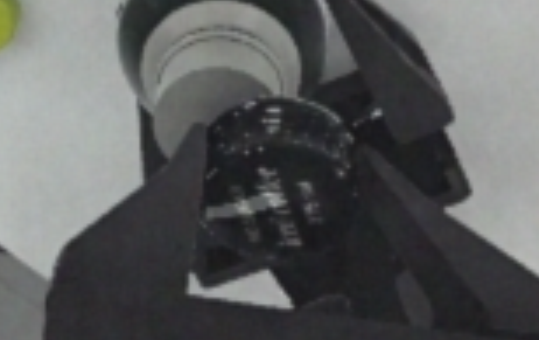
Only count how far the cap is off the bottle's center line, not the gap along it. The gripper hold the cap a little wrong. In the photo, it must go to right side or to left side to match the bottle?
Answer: Left side
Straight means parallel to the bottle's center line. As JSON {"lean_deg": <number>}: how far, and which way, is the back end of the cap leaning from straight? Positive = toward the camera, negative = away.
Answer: {"lean_deg": -10}
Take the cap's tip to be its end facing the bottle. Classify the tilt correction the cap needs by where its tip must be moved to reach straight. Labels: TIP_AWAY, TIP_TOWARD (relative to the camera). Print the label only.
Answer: TIP_AWAY
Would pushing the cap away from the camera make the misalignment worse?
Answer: Yes
